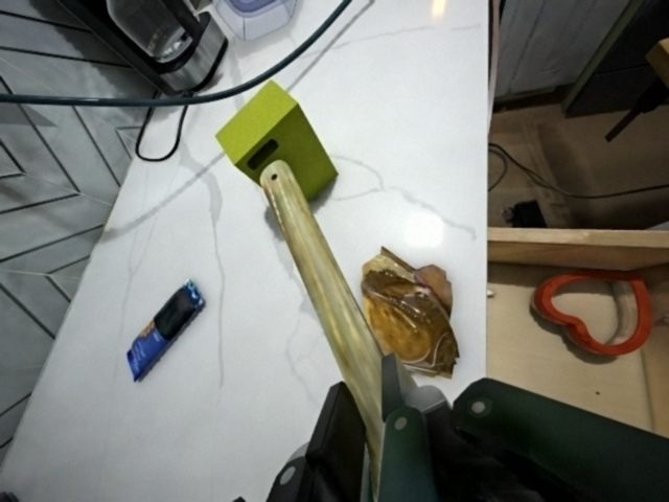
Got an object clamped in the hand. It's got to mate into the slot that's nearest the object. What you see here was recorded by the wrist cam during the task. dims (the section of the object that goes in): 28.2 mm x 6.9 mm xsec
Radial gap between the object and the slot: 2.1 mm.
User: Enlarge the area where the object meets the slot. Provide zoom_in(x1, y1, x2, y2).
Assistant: zoom_in(190, 110, 350, 270)
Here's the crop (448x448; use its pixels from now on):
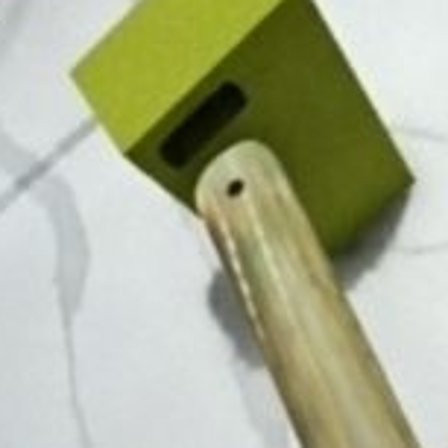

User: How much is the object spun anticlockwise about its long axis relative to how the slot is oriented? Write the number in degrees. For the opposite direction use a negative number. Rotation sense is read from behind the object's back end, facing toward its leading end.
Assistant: 1

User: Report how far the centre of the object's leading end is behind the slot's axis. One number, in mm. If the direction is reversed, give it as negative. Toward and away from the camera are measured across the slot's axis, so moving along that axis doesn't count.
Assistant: 4.5

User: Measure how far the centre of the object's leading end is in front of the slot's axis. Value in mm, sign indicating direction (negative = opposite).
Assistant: -4.5

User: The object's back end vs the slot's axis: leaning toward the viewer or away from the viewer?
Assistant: toward

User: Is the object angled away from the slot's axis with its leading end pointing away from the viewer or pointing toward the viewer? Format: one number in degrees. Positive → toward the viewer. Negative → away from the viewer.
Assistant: -3
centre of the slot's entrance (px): (202, 125)
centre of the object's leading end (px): (225, 159)
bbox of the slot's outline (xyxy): [159, 82, 246, 169]
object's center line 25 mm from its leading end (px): (249, 211)
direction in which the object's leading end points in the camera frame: [-0.42, -0.78, 0.47]
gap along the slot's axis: 12.3 mm
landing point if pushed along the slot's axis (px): (208, 138)
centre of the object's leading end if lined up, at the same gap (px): (219, 147)
